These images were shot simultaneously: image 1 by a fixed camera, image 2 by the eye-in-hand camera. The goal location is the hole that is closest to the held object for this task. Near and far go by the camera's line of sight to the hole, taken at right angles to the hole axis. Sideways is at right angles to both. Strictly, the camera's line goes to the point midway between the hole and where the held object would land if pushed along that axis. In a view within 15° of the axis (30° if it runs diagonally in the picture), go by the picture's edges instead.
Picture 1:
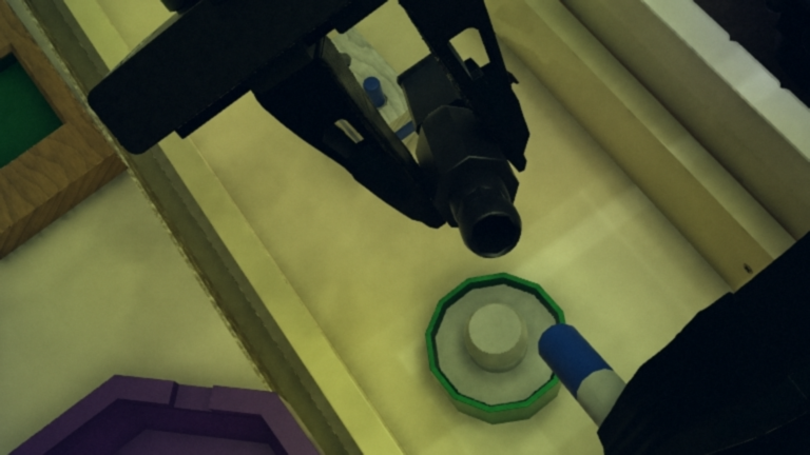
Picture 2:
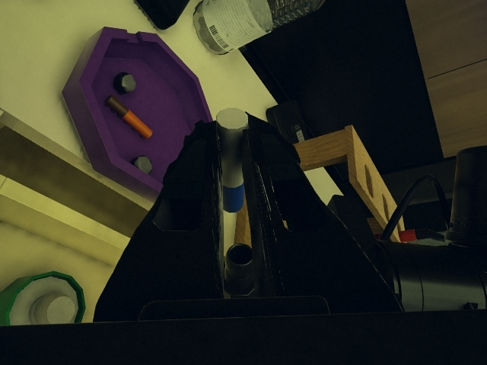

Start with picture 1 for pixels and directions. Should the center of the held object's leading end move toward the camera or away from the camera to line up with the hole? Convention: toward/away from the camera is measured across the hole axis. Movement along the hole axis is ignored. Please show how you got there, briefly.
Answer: Picture 1: leading end at [555, 340], hole at [494, 235]
Picture 2: leading end at [231, 204], hole at [240, 254]
Let g be the gap along the axis, d the offset away from picture 1's camera, and s the offset to the right in picture 1
s ≈ 2.8 mm
In picture 1 it looks 23.7 mm out along the axis: 0.58 g + 0.81 d - 0.01 s = 23.7
In picture 2 it looks -4.5 mm across the axis (right is positive): -0.99 d - 0.1 s = -4.5
Solving: g = 35.0 mm, d = 4.3 mm
=> Toward
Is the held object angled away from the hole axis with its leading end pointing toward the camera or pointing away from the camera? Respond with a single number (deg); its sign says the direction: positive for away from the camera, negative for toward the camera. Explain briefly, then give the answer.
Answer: Leading end at [555, 340]
20 mm back along its center line: [606, 399]
If it were straight, that would be at [588, 410]
The difference has a component of 1.2 px toward the camera
At about 3.92 px/mm, that's 1.2 / 3.92 = 0.3 mm
Its tail end leans asin(0.3 / 20) = 1° that way, so its leading end points away from the camera
=> 1
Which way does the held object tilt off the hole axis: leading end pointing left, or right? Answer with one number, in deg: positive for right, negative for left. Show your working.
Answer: Leading end at [555, 340]
20 mm back along its center line: [606, 399]
If it were straight, that would be at [588, 410]
The difference has a component of 21.7 px right
At about 5.63 px/mm, that's 21.7 / 5.63 = 3.9 mm
Its tail end leans asin(3.9 / 20) = 11° that way, so its leading end points left
=> -11
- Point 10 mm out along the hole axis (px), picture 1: [504, 260]
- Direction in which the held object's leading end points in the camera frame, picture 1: [-0.32, -0.43, 0.85]
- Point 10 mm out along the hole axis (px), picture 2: [241, 240]
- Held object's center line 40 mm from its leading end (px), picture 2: [232, 128]
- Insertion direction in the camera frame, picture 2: [-0.04, 0.74, 0.67]
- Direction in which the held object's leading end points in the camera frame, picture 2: [-0.03, 0.59, 0.80]
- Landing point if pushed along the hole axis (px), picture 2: [230, 257]
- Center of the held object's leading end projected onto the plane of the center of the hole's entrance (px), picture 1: [511, 244]
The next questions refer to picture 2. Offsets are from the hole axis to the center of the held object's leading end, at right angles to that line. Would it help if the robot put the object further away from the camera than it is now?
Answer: Yes
